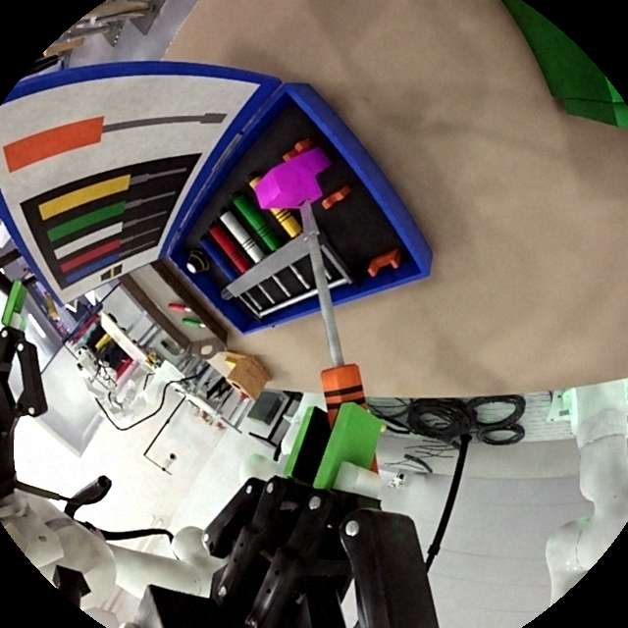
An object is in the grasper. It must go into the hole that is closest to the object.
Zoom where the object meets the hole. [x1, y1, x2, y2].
[250, 150, 350, 250]
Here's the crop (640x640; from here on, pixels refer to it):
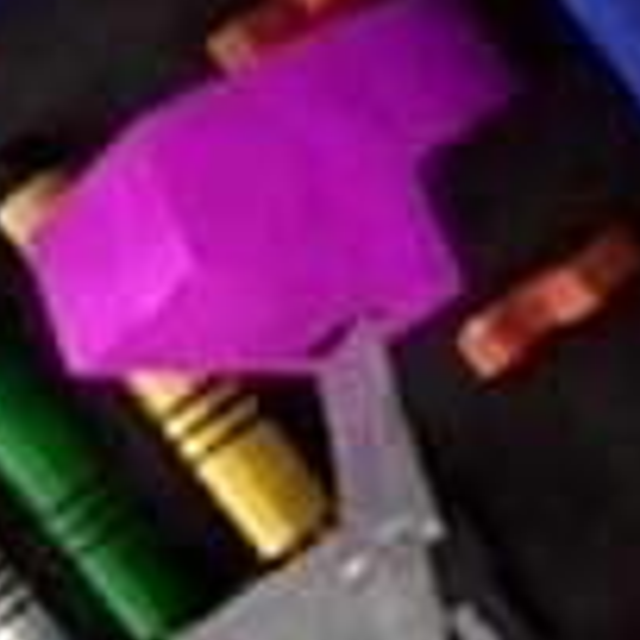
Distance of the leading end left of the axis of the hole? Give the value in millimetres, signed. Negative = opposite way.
0.2
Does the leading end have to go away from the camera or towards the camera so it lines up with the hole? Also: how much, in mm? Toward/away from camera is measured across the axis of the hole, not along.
Away, 17.8 mm
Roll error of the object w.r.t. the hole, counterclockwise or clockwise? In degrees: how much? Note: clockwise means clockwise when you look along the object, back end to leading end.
Hard to tell from this view: probably between 12° clockwise and 20° counterclockwise. A closer look or another angle would help.
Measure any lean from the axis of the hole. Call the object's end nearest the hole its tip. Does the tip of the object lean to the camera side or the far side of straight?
It leans to the far side, by 20°.
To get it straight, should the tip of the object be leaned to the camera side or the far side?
Lean it 20° to the camera side.
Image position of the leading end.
x=347, y=342
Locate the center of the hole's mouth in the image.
x=345, y=333
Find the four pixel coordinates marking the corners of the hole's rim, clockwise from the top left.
x=296, y=357, x=365, y=306, x=396, y=308, x=326, y=358
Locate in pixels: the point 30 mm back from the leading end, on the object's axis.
x=402, y=592
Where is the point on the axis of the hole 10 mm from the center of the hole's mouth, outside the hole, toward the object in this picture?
x=377, y=412
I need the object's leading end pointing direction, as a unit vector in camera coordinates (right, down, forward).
[-0.18, -0.94, 0.28]
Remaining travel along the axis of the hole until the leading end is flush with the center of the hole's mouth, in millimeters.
7.7 mm
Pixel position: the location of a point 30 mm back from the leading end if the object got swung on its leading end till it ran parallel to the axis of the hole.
x=455, y=618
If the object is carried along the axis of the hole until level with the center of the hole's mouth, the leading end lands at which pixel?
x=320, y=276
